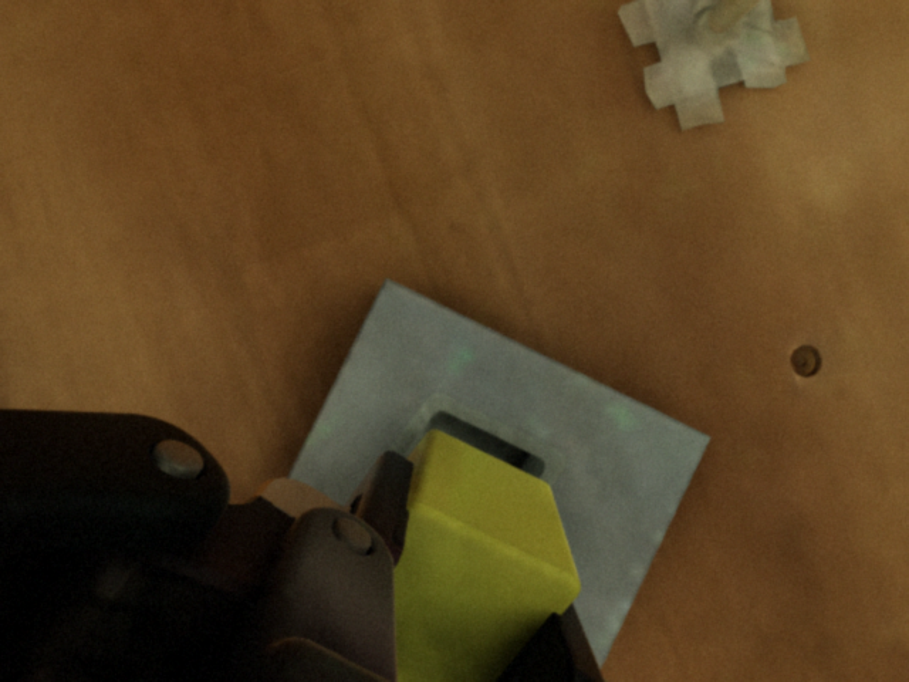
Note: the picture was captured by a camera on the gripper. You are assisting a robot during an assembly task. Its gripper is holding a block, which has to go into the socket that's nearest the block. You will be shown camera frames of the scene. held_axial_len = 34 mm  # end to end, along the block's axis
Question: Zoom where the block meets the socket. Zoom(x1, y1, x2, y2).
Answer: zoom(290, 292, 680, 682)
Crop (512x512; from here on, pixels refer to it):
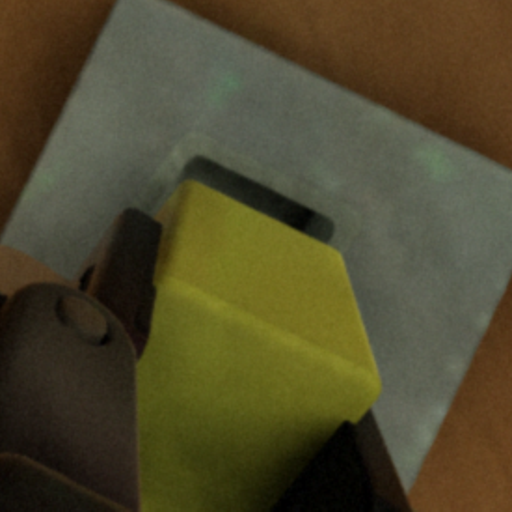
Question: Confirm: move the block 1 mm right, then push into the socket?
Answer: No. Swing the block's back end 3.1° right and 10.6° up in the image, pivoting on its leading end. Then make that move, and push it straight in.
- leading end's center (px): (212, 280)
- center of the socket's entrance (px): (218, 255)
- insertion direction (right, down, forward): [-0.02, 0.02, 1.00]
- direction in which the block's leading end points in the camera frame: [0.04, -0.17, 0.99]
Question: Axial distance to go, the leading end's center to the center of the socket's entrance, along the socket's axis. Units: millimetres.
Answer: Unclear when looking along the axis: about 10 to 25 mm. A look from the side would settle it.
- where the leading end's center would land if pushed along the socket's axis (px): (211, 257)
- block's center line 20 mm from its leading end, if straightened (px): (214, 323)
